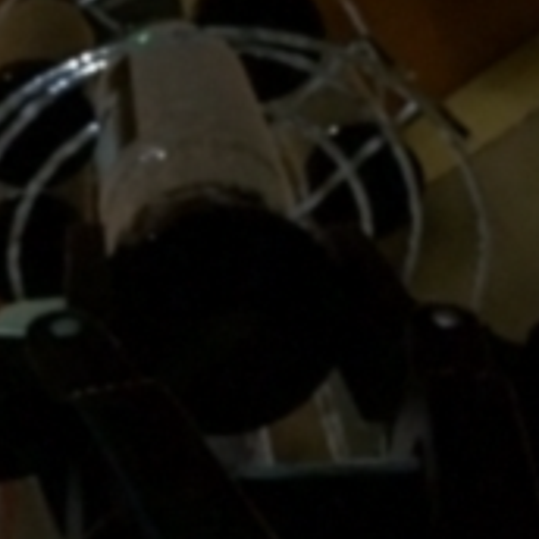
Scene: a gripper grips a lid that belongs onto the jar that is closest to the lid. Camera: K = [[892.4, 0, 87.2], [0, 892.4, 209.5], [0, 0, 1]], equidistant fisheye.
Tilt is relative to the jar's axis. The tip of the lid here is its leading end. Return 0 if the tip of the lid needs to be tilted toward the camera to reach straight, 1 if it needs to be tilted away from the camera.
0

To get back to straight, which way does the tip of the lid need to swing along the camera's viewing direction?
Toward the camera

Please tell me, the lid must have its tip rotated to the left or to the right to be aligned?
To the right.

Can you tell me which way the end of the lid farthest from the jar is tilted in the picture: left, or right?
Right

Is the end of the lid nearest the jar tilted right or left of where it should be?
left
